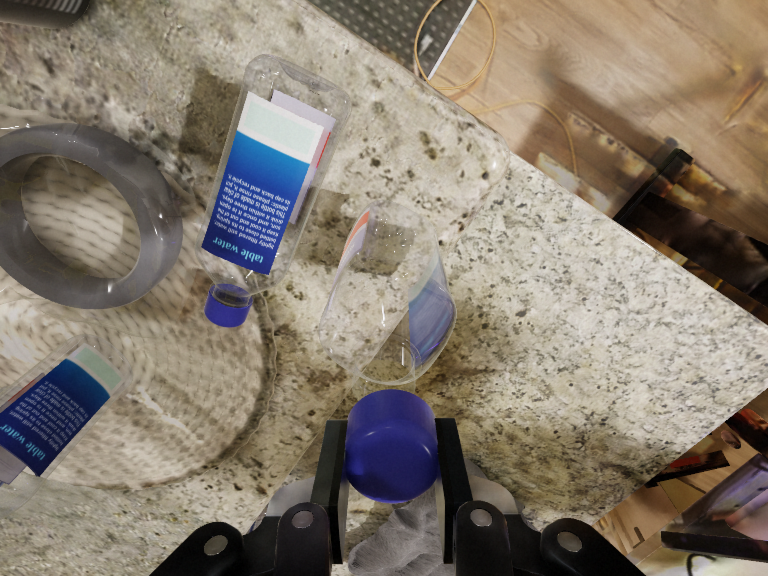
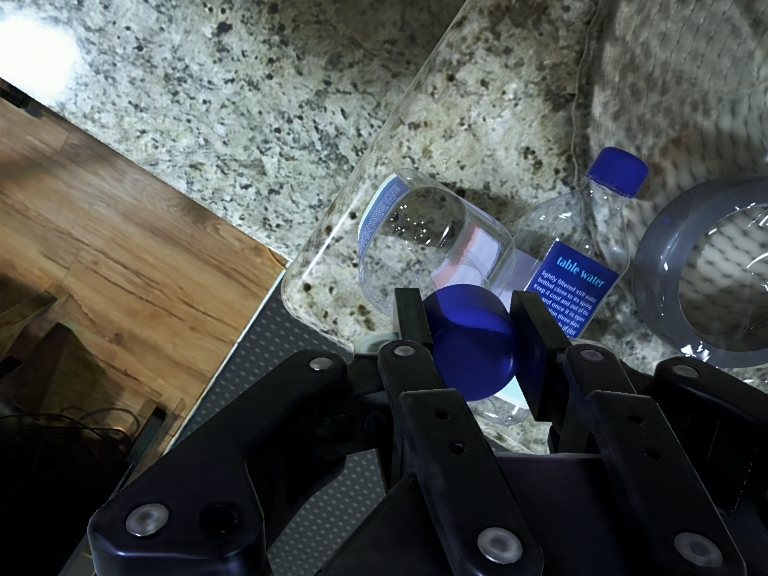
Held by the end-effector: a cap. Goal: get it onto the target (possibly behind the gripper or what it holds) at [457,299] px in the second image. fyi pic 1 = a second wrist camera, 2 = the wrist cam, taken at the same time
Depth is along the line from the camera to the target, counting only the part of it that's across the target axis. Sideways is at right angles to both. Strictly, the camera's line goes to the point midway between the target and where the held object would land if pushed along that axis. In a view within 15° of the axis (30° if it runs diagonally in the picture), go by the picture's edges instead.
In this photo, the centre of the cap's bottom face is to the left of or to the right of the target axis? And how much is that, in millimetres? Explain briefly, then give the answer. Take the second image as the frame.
Leading end at (459, 329), target at (457, 299)
Gap along the axis ≈ 25.0 mm
Pushed straight on, it lands at (446, 304)
Its miss has a component of 11.5 px to the left
Scale that way ≈ 2.82 px/mm
Offset = 11.5 / 2.82 = 4.1 mm
Answer: Left, 4.1 mm
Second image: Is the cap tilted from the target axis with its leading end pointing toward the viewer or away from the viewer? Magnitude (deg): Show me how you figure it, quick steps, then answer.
If it were straight, the cap would be seen about 23° from end-on
It's seen about 30° from end-on
Its back end leans 30 - 23 = 7° away from the viewer, so its leading end points toward the viewer
Answer: Toward, 7°
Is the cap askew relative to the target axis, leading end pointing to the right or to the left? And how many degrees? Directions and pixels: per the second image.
Right, 5°
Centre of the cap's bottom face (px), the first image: (391, 428)
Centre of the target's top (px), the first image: (383, 386)
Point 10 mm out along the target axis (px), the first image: (382, 403)
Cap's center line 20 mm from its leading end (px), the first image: (391, 469)
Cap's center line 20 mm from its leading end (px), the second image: (470, 362)
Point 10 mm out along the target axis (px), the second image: (462, 308)
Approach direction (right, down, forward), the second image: [-0.05, -0.28, 0.96]
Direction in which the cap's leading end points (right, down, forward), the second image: [-0.03, -0.40, 0.91]
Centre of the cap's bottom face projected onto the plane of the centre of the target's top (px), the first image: (392, 382)
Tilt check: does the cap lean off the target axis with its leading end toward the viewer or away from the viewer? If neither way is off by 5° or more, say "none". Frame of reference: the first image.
Away
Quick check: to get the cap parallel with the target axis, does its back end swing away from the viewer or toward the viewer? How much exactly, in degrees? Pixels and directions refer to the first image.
Away, 8°
